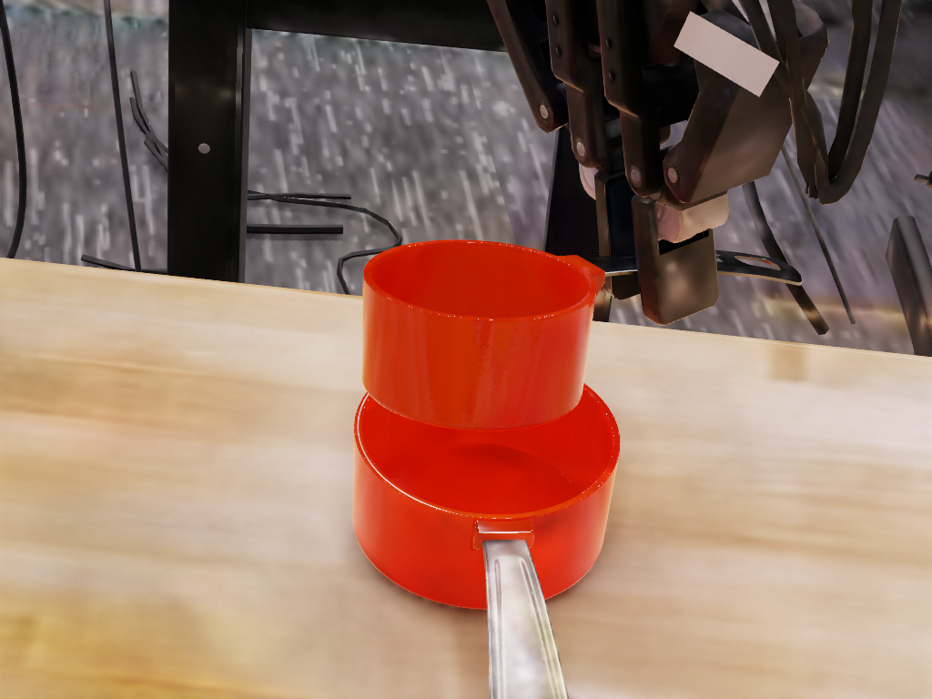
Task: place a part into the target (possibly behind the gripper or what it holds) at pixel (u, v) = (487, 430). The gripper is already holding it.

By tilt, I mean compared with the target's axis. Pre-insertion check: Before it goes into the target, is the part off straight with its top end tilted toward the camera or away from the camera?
Its top end is tilted 15° away from the camera.

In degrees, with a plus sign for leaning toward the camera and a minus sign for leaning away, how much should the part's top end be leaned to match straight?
+15°

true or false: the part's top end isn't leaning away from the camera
false

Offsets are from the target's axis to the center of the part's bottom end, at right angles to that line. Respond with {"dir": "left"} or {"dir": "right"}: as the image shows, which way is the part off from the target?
{"dir": "left"}

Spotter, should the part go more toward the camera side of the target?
Yes

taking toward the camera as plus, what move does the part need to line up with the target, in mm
+3.4 mm
